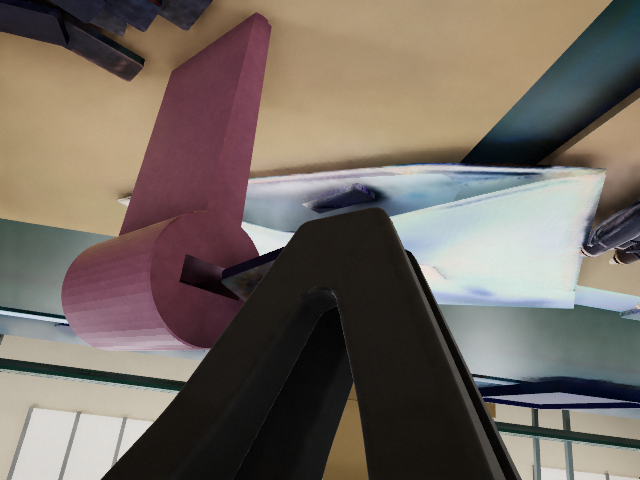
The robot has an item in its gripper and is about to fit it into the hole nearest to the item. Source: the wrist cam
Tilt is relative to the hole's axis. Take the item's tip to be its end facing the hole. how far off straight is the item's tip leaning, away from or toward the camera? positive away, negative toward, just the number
-19°

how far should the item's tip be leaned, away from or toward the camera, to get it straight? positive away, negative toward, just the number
+19°

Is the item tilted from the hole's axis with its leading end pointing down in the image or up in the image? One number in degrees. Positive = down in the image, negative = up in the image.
10

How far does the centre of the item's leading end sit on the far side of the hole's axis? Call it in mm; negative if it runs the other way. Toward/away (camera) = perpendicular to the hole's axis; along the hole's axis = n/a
2.5

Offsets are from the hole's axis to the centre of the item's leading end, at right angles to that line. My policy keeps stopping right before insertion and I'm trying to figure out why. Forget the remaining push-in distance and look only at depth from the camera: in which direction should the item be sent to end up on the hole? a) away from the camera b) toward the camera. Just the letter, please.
b

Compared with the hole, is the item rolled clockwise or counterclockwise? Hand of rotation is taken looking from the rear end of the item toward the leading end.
Clockwise

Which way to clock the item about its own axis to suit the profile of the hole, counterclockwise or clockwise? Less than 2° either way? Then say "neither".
Counterclockwise

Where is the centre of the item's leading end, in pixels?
(237, 290)

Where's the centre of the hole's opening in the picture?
(213, 278)

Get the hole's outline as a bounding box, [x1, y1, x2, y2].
[179, 253, 243, 301]

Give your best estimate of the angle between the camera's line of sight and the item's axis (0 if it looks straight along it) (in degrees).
58

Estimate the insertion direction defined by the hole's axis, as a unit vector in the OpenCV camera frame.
[-0.75, 0.16, 0.64]

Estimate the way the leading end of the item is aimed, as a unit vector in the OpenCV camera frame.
[-0.88, 0.33, 0.34]

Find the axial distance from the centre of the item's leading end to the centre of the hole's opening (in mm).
3.1

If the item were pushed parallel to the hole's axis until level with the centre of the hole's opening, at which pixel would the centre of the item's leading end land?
(226, 291)

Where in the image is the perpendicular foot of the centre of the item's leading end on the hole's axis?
(224, 276)
